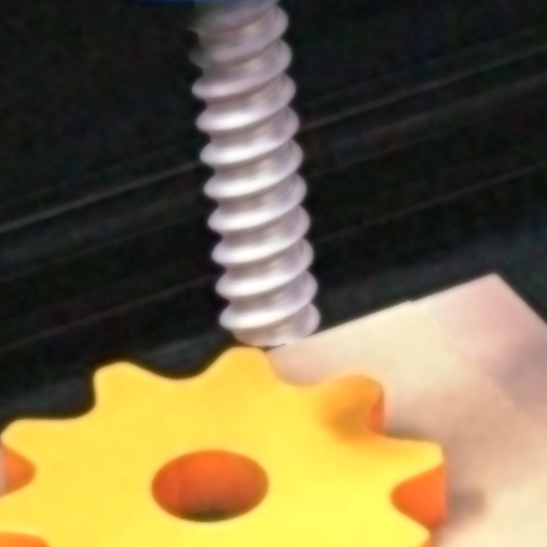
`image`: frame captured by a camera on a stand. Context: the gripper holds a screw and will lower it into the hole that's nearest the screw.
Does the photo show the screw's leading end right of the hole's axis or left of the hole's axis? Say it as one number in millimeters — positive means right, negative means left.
8.3
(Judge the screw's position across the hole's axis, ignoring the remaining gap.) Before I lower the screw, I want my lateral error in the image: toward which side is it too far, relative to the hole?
The right.
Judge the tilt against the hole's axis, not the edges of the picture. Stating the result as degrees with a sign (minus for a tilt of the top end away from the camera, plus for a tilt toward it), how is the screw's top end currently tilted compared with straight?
-12°
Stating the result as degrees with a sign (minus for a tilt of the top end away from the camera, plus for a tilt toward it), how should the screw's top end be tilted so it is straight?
+12°
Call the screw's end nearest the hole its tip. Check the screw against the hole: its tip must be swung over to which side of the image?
Left
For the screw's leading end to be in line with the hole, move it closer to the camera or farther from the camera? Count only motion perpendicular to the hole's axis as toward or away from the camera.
closer
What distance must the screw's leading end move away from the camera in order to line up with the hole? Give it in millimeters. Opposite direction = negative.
-5.9
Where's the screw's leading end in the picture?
[274, 327]
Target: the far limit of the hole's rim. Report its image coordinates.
[208, 448]
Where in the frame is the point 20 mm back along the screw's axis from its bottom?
[255, 164]
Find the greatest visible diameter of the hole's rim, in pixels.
118
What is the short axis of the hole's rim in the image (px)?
72
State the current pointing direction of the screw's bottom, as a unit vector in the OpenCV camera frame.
[0.11, 0.89, 0.43]
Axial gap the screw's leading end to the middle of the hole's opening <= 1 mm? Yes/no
no
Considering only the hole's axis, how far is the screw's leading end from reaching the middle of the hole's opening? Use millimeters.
17.4 mm
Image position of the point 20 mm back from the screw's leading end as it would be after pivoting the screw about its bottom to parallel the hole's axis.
[266, 182]
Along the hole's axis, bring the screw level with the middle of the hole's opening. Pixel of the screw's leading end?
[280, 449]
